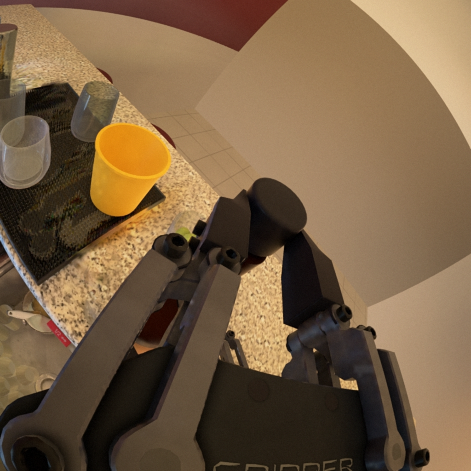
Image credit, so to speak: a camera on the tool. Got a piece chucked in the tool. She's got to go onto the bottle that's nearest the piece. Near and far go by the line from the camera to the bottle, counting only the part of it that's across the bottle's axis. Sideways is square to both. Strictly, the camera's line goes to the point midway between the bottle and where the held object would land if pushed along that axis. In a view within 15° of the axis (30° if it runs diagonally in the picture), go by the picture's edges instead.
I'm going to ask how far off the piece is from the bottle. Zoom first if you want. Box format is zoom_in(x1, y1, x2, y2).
zoom_in(210, 200, 310, 300)
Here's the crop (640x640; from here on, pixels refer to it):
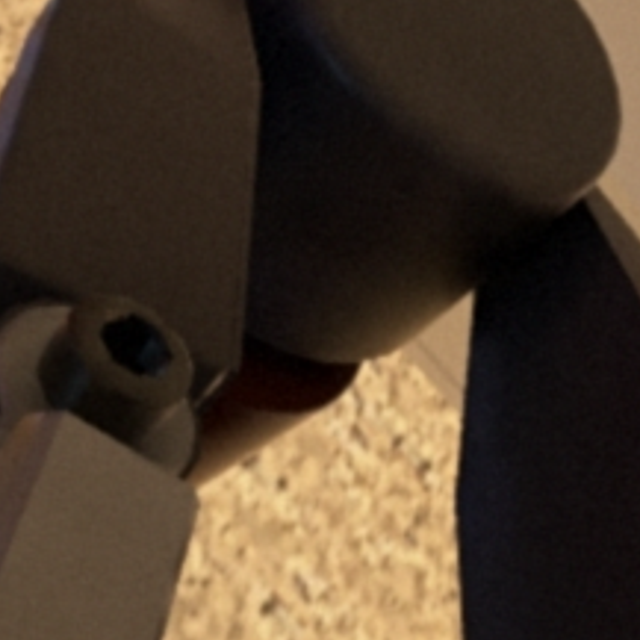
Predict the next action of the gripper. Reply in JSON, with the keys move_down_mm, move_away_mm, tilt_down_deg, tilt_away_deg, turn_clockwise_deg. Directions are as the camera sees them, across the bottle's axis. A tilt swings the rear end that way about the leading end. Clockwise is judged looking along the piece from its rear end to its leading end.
{"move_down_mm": 1.6, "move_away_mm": -4.4, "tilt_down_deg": 7, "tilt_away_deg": 6, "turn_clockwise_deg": 0}
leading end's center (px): (287, 194)
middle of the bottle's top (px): (247, 249)
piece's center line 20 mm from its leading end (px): (432, 40)
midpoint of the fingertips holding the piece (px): (372, 37)
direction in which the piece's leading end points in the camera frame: [-0.47, 0.54, 0.70]
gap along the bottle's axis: 3.2 mm
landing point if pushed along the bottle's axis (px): (261, 214)
